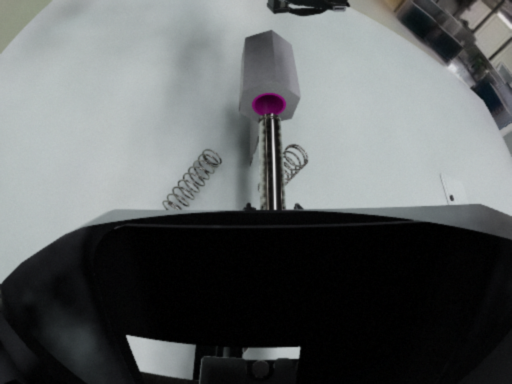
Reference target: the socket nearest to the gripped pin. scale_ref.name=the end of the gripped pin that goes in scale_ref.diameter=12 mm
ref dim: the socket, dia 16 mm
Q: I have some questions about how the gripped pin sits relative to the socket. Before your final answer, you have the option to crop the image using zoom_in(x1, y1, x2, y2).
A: zoom_in(190, 80, 310, 200)
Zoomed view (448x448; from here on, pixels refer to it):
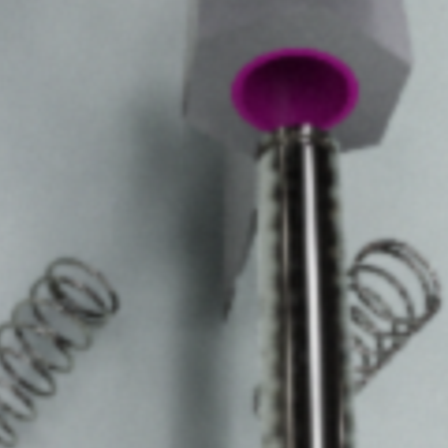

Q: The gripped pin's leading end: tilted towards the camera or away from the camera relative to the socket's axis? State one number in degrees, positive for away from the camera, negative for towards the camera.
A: -4

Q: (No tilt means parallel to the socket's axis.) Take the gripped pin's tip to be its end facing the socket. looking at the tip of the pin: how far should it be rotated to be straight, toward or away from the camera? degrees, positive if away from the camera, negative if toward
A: +4°

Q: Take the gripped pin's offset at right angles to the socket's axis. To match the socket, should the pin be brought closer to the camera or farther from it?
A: Closer

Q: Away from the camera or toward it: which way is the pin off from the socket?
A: away
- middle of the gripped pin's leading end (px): [297, 146]
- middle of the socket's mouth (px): [295, 94]
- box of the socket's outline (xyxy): [240, 55, 349, 129]
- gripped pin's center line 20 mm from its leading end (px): [302, 264]
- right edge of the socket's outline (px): [349, 92]
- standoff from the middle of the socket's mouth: 7.2 mm
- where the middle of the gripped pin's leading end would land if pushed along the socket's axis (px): [295, 111]
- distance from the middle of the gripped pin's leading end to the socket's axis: 3.8 mm
